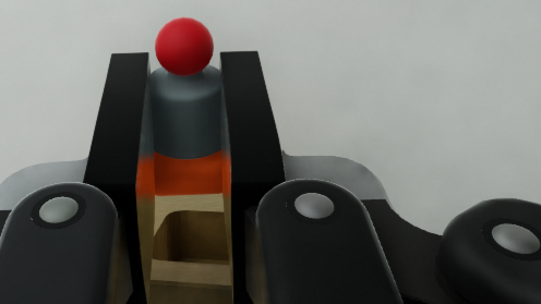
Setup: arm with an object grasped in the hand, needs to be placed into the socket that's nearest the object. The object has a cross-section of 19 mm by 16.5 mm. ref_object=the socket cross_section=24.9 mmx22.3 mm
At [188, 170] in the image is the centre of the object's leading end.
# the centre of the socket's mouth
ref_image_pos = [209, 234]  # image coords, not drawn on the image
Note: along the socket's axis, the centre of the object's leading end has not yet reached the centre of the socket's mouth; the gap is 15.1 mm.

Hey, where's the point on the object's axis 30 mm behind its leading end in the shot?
[182, 24]

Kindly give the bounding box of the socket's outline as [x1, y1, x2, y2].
[140, 209, 267, 267]

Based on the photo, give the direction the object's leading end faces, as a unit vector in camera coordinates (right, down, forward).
[0.04, 0.83, 0.55]

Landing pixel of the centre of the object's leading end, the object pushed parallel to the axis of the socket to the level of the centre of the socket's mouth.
[191, 241]

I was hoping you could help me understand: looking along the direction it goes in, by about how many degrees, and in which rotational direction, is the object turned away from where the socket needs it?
12° counterclockwise

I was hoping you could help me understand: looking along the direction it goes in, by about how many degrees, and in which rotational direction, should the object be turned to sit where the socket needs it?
12° clockwise

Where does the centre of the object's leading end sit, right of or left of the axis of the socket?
left

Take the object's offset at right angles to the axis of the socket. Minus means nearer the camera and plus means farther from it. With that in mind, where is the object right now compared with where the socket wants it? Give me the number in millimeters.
-3.0 mm

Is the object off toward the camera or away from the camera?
toward the camera

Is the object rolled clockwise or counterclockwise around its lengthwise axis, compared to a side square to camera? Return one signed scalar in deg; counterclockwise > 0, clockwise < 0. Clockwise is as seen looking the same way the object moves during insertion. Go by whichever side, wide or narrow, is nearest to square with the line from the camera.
0

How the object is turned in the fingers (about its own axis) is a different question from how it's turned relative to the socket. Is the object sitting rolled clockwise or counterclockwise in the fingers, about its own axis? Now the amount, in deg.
counterclockwise, 1 degree

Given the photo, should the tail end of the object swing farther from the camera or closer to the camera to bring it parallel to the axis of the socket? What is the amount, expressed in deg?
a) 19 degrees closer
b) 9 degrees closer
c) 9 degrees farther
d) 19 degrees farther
d

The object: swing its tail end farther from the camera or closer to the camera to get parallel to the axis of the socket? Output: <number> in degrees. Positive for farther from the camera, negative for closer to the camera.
+19
